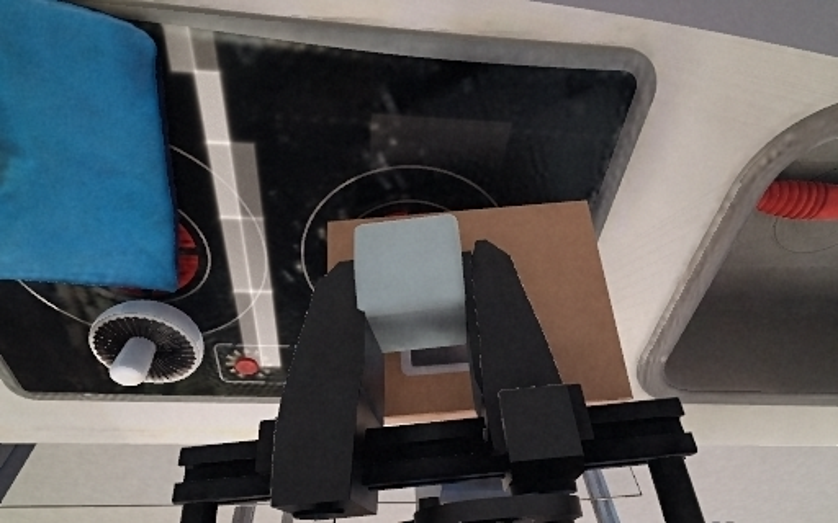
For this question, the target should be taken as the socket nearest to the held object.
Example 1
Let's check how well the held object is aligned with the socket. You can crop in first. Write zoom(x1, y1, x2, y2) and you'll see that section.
zoom(290, 190, 570, 470)
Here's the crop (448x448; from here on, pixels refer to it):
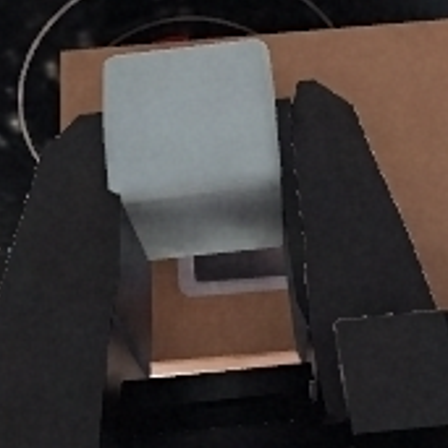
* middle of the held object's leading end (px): (206, 187)
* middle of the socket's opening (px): (257, 207)
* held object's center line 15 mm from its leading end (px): (195, 144)
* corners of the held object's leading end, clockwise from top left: (131, 133), (271, 117), (288, 248), (135, 264)
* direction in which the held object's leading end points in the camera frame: [0.10, 0.51, 0.86]
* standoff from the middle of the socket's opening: 27 mm
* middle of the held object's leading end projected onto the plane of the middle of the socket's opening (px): (211, 229)
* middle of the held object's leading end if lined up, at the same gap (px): (261, 162)

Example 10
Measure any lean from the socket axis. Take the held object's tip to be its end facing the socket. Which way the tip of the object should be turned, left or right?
It should be turned to the left.

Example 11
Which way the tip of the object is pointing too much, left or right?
It points too much to the right.

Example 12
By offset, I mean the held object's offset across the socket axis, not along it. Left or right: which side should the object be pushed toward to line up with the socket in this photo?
right

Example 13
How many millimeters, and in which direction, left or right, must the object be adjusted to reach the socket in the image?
9 mm, right

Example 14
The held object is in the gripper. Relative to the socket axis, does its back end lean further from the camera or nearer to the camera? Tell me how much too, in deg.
8° further

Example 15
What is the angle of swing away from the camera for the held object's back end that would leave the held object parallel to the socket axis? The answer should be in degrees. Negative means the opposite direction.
-8

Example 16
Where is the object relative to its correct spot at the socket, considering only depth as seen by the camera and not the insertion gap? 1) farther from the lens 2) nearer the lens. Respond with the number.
2

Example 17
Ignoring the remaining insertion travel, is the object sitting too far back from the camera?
No.

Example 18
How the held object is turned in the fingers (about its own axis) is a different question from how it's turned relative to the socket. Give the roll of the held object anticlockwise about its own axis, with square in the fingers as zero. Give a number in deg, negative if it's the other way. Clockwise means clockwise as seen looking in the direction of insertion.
0

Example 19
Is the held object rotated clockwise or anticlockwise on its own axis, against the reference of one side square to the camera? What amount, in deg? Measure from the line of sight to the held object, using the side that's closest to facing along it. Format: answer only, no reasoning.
8° clockwise
